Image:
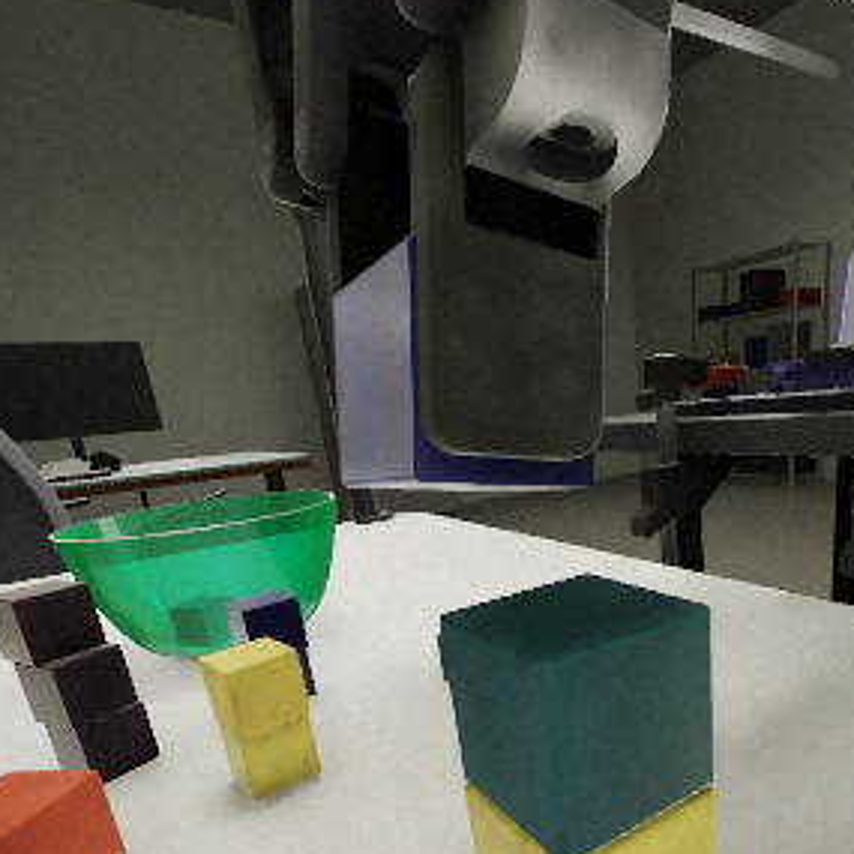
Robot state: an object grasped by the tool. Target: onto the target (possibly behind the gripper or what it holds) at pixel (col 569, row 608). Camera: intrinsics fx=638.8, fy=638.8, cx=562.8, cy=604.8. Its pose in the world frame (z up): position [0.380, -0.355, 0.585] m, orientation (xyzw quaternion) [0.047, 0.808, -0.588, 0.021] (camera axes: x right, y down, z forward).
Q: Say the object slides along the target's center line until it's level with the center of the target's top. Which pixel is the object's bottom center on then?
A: [479, 593]
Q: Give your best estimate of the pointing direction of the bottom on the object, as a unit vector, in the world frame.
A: [0.10, 0.16, -0.98]
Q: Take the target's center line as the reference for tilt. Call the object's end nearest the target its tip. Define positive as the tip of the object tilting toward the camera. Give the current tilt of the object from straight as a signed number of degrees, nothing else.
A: 9
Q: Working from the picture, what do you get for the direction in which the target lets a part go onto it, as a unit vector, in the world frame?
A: [0.00, 0.00, -1.00]
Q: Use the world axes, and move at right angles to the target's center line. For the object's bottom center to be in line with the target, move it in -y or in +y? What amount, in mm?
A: 11.0 mm +y
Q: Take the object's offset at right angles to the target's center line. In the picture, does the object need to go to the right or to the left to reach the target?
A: It needs to go to the right.
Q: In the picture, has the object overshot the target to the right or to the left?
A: It has overshot to the left.
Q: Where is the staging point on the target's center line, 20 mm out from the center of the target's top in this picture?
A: [554, 448]
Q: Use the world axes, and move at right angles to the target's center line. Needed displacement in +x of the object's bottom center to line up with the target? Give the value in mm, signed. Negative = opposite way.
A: -12.4
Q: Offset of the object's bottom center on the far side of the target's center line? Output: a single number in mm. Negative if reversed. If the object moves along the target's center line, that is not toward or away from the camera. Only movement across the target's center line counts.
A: 11.5
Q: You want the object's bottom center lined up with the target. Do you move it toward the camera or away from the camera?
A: Toward
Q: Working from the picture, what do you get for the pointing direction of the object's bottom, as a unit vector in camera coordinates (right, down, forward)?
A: [-0.01, 0.99, 0.15]
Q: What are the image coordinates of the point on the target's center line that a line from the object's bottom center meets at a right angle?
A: [558, 489]
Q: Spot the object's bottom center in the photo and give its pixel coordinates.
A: [464, 487]
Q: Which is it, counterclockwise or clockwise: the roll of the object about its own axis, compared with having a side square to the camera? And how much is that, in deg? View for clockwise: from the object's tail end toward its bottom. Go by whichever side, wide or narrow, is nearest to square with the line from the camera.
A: 29° counterclockwise
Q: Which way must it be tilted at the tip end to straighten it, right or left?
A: right
